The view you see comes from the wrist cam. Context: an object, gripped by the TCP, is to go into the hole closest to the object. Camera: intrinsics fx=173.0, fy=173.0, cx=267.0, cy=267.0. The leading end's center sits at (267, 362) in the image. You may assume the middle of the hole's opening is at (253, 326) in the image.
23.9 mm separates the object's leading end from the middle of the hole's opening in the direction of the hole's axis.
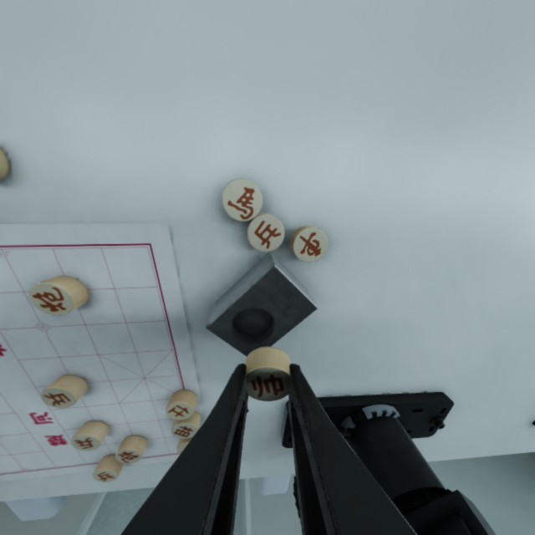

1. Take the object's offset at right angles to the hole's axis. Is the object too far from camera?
Yes
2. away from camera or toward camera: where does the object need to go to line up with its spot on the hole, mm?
toward camera, 5 mm
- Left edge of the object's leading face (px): (245, 363)
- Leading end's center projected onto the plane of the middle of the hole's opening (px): (264, 332)
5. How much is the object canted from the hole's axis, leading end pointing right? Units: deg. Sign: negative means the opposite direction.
5
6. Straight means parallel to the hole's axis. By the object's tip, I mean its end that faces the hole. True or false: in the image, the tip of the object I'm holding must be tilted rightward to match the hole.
False
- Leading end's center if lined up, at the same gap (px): (253, 356)
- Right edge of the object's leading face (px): (290, 362)
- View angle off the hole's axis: 39°
